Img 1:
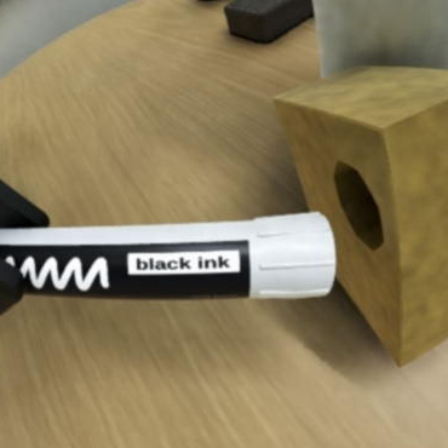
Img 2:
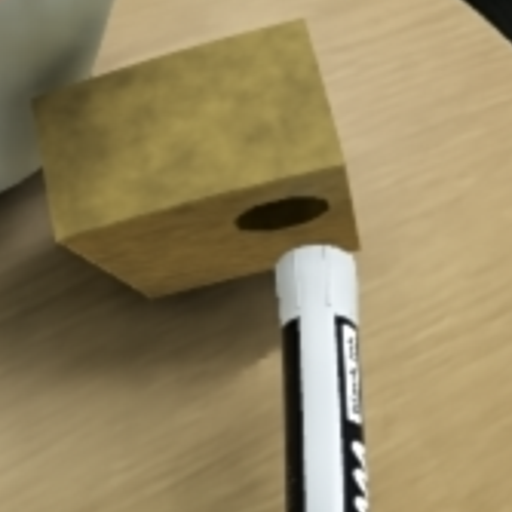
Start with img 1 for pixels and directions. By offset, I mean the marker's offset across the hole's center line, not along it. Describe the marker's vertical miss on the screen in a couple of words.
Too far down

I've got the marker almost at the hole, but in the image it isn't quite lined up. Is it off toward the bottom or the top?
bottom

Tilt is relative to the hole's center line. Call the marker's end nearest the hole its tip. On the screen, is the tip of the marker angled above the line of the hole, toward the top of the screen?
No

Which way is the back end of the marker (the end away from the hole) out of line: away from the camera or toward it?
Toward it

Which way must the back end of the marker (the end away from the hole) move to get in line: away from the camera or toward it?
Away from the camera
